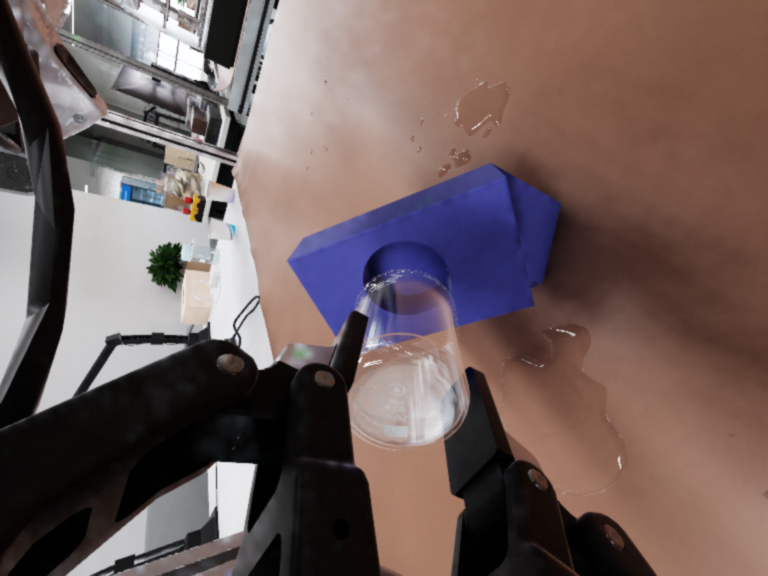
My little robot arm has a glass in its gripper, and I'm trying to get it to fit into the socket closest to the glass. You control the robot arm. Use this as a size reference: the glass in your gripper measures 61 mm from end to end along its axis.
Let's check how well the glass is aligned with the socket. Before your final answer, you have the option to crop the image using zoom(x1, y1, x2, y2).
zoom(210, 150, 580, 520)
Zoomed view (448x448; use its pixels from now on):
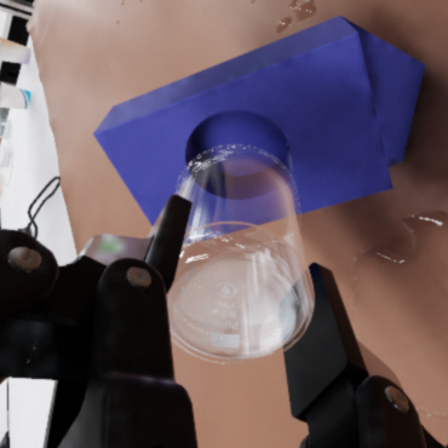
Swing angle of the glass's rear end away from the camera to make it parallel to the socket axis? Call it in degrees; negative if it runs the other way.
8.7
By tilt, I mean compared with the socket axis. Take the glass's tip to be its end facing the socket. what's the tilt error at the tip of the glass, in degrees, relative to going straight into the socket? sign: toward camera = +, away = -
-8.7°
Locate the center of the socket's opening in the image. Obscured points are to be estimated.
(240, 160)
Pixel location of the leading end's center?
(239, 203)
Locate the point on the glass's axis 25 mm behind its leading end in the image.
(238, 238)
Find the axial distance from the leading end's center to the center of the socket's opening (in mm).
33.5
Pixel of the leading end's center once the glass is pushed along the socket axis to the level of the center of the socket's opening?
(240, 160)
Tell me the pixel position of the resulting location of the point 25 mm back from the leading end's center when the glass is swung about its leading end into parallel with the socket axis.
(238, 247)
